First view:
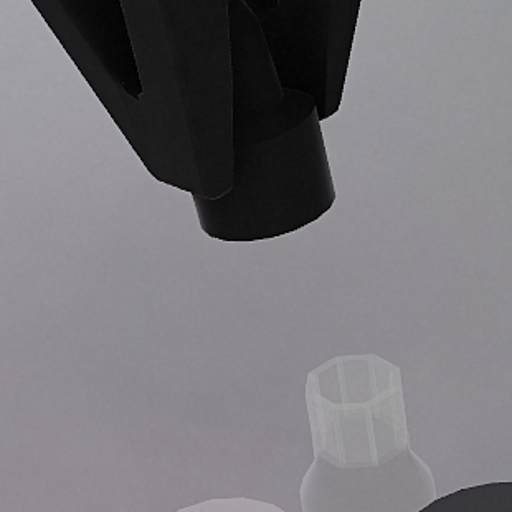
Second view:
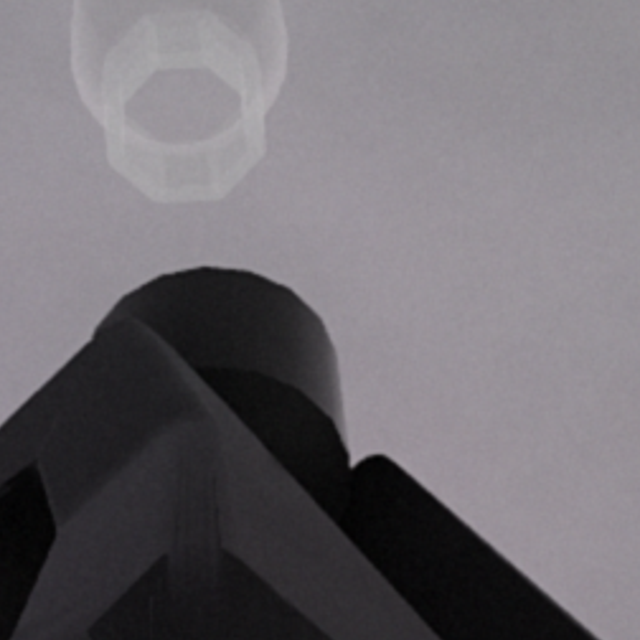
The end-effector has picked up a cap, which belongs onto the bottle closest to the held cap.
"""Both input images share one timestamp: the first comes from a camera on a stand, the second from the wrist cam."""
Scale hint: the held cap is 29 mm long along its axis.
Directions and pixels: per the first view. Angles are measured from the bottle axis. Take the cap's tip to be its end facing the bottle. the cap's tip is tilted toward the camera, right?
yes
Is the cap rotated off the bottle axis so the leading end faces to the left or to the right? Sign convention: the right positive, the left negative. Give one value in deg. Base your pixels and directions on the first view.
+5
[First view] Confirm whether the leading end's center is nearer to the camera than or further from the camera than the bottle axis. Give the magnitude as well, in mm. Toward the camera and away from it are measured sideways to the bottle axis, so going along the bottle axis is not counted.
Further, 0.6 mm
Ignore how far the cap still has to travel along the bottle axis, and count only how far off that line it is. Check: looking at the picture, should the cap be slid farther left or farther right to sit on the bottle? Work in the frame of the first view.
Farther right
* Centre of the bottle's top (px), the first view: [352, 381]
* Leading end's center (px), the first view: [267, 208]
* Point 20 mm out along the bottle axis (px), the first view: [336, 260]
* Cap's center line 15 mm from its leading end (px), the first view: [240, 105]
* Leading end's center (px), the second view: [210, 376]
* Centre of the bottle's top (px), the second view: [185, 129]
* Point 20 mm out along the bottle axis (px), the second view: [192, 224]
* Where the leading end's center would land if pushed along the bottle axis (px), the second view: [198, 218]
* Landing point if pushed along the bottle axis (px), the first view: [295, 386]
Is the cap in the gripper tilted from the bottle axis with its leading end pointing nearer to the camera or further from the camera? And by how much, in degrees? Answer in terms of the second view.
Nearer, 6°
